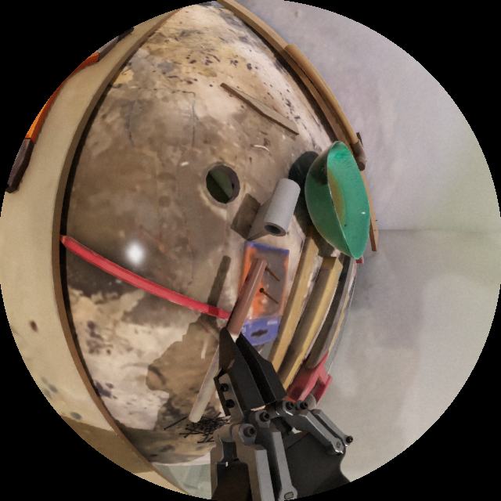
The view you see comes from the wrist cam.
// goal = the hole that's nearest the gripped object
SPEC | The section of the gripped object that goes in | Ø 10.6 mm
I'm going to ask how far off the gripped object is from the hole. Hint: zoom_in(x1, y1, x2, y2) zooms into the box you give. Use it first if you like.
zoom_in(220, 210, 320, 310)
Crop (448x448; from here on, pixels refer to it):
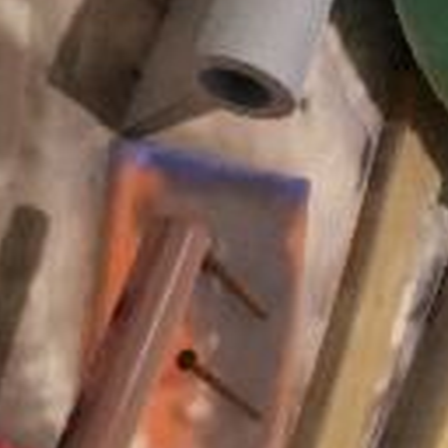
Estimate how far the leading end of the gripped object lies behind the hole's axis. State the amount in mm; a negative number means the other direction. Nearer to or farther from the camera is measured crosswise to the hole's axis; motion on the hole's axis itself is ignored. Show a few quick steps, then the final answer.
Leading end at [183, 222], hole at [235, 88]
Gap along the axis ≈ 24.6 mm
Pushed straight in, it lands at [233, 87]
Its miss has a component of 0.3 px toward the viewer
Scale that way ≈ 2.45 px/mm
Offset = 0.3 / 2.45 = 0.1 mm
Final answer: -0.1
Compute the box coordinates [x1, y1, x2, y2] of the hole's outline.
[199, 68, 272, 108]
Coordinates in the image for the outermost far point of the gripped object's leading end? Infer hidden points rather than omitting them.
[181, 225]
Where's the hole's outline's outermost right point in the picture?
[271, 102]
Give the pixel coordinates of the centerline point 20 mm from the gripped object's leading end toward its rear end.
[136, 340]
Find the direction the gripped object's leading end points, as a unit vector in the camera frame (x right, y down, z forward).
[0.37, -0.92, 0.16]
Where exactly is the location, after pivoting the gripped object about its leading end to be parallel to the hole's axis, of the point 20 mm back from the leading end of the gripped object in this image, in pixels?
[137, 340]
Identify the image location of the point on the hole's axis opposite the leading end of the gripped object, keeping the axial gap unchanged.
[184, 222]
